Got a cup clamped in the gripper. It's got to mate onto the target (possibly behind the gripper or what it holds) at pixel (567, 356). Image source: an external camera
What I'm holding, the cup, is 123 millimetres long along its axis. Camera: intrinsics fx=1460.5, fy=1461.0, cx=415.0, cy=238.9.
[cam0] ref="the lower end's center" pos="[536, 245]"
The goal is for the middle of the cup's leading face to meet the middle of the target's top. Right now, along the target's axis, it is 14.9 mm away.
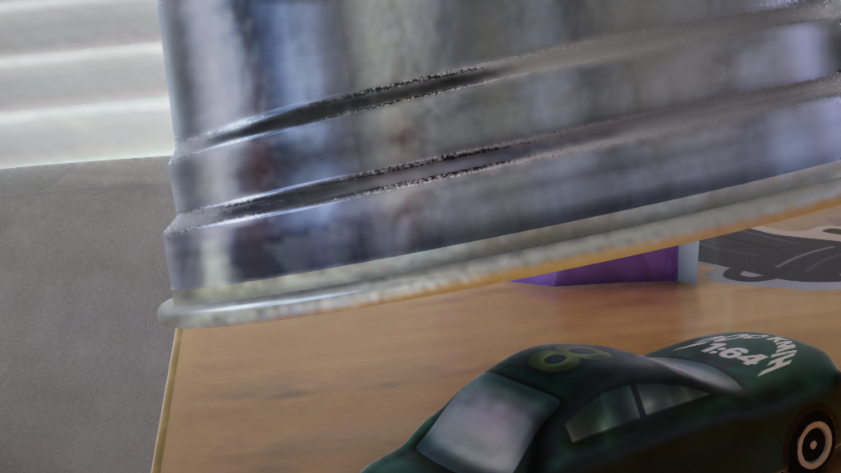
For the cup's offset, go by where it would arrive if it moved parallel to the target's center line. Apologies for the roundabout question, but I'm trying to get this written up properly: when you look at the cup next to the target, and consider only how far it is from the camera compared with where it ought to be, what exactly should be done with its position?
Move it closer to the camera
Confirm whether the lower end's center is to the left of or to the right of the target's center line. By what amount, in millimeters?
2.9 mm left
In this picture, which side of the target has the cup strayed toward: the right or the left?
It has strayed toward the left.
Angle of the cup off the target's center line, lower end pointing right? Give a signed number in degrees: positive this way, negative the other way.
7.2
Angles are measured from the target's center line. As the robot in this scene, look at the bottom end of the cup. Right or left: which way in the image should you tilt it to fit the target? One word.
left
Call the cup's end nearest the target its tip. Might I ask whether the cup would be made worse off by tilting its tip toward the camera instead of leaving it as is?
Yes
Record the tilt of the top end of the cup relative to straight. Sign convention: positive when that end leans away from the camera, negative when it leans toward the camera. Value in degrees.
11.1°
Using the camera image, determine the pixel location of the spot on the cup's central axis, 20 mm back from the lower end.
[505, 89]
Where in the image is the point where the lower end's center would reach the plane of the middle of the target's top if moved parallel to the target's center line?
[544, 356]
